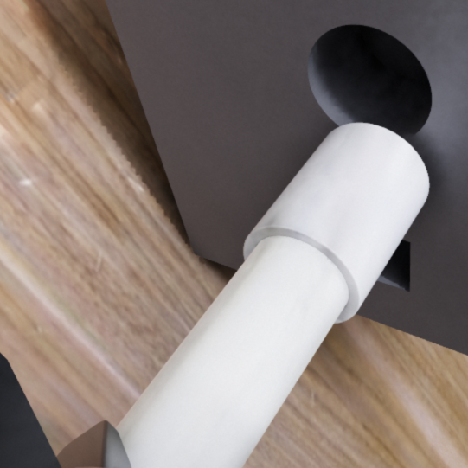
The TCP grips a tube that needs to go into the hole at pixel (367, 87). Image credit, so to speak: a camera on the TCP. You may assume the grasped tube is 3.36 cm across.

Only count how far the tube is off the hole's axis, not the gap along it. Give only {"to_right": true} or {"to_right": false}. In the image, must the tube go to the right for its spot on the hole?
{"to_right": false}
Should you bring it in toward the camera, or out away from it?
In toward the camera
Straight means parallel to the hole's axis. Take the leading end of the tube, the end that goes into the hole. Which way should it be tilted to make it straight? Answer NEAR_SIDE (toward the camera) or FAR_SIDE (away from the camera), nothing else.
NEAR_SIDE
